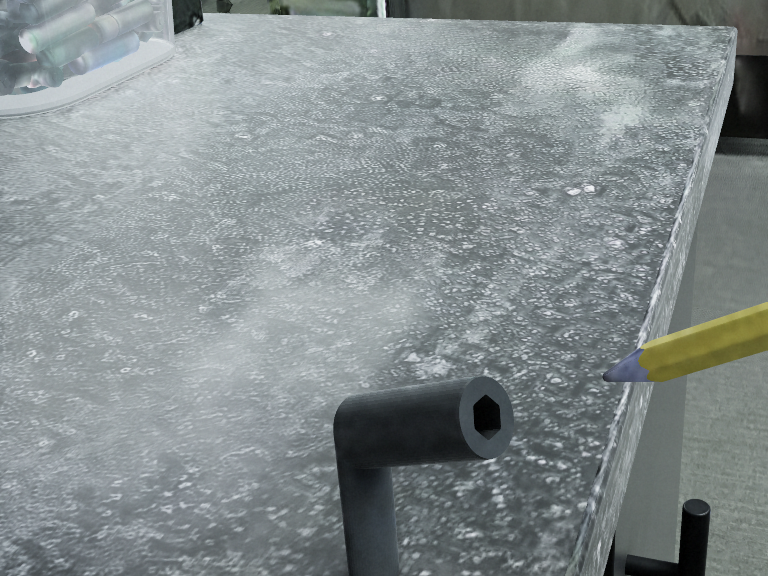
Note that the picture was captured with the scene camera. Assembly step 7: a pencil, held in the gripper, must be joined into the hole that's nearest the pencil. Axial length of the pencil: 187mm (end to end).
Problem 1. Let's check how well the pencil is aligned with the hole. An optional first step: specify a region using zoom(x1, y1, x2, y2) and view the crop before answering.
zoom(368, 176, 768, 576)
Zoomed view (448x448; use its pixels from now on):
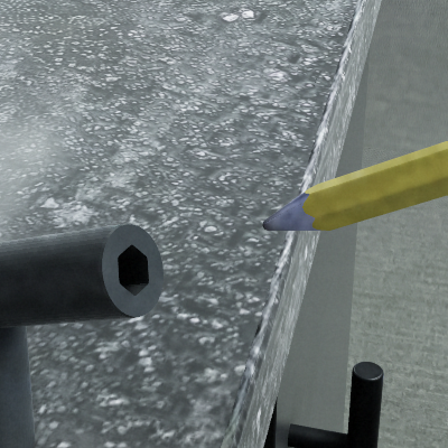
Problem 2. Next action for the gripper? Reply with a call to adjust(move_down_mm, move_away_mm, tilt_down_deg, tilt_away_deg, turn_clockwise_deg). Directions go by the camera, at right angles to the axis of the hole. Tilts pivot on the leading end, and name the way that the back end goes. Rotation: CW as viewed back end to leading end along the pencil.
adjust(4.7, -4.4, 8, 0, 0)
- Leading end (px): (264, 225)
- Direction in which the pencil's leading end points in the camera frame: [-0.67, 0.31, 0.68]
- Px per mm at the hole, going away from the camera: 3.8
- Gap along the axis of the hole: 25.5 mm
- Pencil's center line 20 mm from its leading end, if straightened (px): (373, 211)
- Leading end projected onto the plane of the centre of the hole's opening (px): (146, 241)
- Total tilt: 8 degrees
